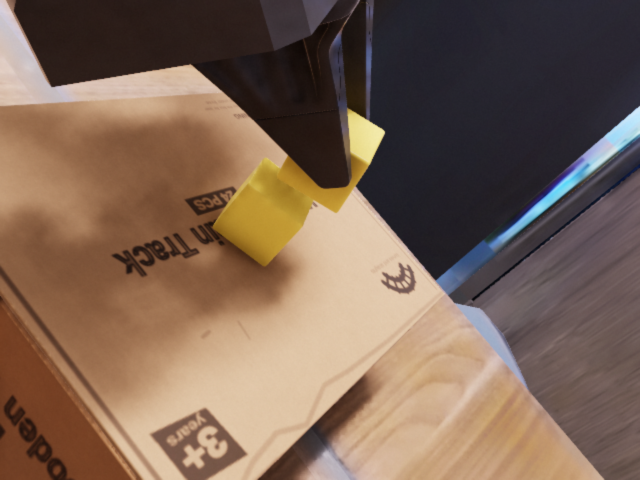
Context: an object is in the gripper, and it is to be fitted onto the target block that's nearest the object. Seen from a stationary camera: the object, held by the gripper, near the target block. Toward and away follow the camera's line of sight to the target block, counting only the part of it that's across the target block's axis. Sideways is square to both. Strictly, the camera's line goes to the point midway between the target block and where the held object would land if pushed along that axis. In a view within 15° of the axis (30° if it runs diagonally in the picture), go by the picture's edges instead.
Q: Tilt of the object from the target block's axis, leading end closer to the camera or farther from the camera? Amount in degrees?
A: Farther, 9°
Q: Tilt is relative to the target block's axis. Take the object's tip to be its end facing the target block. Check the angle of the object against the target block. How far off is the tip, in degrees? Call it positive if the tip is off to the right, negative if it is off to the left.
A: +9°
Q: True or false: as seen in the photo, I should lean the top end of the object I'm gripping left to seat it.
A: False
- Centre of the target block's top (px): [283, 189]
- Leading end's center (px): [316, 179]
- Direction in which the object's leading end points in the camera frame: [-0.43, 0.64, 0.63]
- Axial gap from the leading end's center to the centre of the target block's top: 11.7 mm
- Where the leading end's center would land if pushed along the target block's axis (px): [297, 199]
